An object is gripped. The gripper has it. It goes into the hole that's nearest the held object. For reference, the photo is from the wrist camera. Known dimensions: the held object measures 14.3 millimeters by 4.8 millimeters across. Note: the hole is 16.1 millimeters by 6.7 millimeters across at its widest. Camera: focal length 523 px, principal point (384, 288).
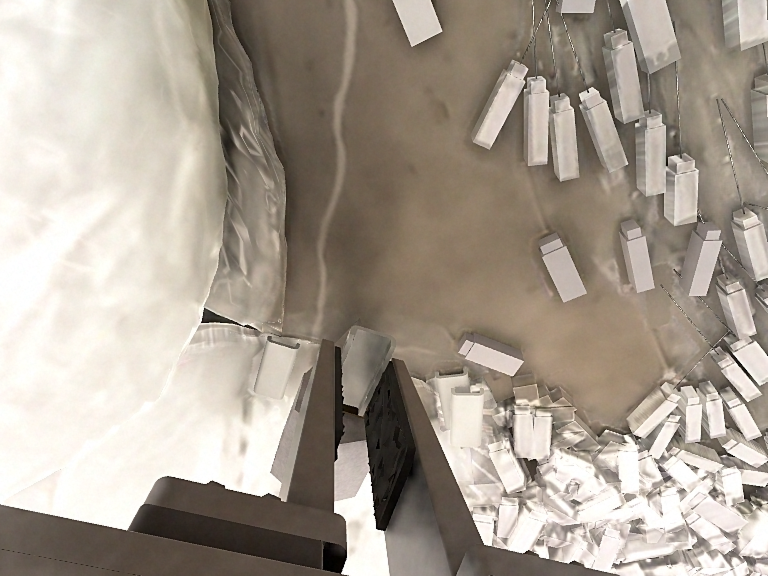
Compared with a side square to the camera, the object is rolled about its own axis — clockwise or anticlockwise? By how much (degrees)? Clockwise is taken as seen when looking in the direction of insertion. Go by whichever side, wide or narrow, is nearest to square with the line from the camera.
Anticlockwise, 12°

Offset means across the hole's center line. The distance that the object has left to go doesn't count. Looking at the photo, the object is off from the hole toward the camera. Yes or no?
Yes

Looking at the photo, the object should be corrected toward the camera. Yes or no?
No

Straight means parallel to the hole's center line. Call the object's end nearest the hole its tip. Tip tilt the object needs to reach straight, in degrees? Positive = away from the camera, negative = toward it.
-2°
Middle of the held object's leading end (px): (342, 405)
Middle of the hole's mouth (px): (344, 403)
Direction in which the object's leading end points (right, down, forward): [-0.33, 0.78, 0.53]
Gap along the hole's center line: 2.8 mm
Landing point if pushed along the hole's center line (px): (340, 411)
